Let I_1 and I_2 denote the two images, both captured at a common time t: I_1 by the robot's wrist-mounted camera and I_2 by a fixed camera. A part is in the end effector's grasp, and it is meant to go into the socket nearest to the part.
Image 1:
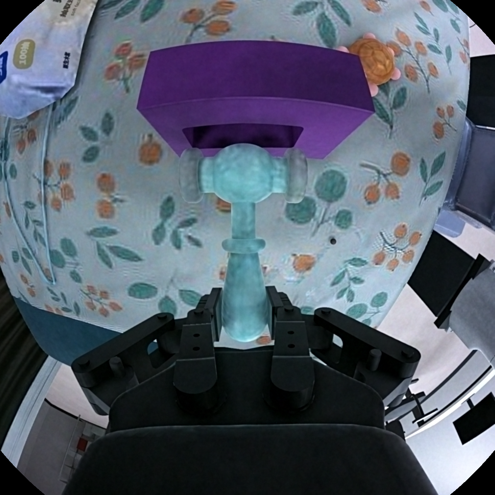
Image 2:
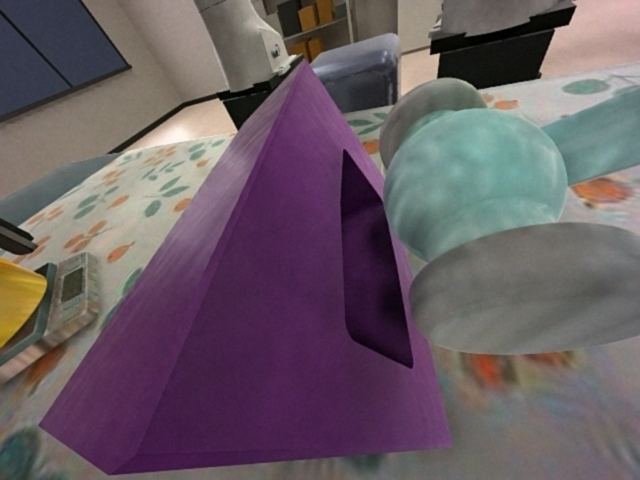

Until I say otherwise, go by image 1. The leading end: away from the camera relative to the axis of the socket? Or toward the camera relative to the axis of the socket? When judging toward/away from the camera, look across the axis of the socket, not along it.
Toward
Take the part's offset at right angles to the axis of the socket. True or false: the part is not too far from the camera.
True
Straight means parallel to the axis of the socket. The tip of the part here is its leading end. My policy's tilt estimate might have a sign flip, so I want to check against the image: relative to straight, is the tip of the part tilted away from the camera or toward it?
The tip is tilted toward the camera.
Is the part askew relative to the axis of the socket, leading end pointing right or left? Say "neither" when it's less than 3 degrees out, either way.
neither
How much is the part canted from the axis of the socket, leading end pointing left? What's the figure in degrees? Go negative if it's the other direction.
-1
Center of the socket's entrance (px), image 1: (242, 137)
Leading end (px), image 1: (243, 144)
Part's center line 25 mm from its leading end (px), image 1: (243, 184)
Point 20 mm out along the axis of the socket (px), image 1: (243, 165)
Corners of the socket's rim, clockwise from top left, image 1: (179, 127), (305, 125), (292, 148), (193, 150)
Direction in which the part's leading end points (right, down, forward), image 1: [0.00, -0.99, -0.15]
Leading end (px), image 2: (387, 218)
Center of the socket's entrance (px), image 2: (372, 238)
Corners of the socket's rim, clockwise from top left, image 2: (340, 142), (384, 203), (417, 372), (340, 334)
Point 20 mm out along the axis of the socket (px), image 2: (434, 213)
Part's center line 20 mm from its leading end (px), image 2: (462, 191)
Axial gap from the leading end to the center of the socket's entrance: 8 mm
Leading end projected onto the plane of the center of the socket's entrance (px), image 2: (364, 228)
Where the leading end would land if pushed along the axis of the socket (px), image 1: (243, 133)
